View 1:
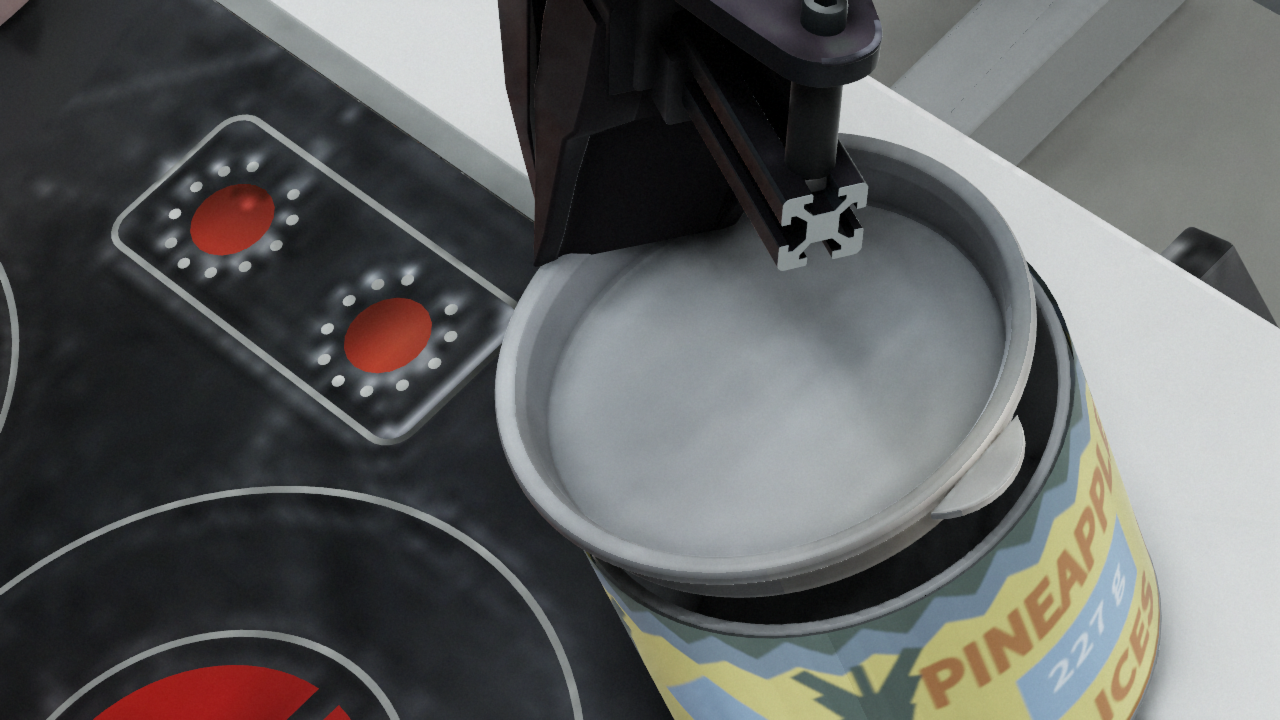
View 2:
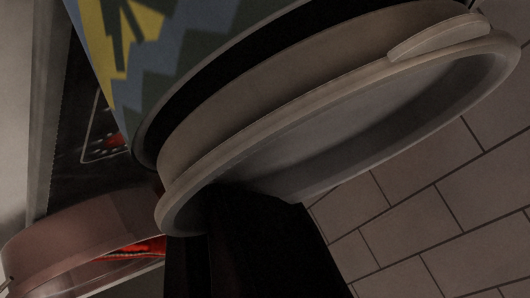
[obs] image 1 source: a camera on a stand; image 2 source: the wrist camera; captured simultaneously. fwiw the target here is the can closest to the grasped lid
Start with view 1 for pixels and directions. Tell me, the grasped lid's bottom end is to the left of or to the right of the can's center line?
Left
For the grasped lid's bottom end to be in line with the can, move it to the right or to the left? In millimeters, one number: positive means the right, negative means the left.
3
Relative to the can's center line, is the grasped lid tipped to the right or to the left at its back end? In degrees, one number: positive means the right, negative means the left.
2
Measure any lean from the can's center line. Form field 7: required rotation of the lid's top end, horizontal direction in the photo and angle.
Left, 2°
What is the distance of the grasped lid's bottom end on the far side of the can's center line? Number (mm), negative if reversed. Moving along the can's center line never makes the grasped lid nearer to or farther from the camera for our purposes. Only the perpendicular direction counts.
2
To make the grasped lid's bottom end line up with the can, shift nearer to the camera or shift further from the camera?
Nearer
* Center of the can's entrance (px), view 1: (812, 411)
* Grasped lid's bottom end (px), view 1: (779, 394)
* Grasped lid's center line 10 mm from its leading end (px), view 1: (759, 343)
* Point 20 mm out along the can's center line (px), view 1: (768, 312)
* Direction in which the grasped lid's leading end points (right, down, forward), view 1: [0.26, 0.60, 0.76]
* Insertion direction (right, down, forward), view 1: [0.28, 0.58, 0.76]
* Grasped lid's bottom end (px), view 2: (314, 105)
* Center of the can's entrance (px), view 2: (308, 84)
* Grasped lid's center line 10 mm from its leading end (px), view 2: (339, 155)
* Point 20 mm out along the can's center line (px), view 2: (365, 189)
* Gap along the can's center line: 3 mm
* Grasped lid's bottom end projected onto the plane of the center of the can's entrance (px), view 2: (307, 92)
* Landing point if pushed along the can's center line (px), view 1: (785, 407)
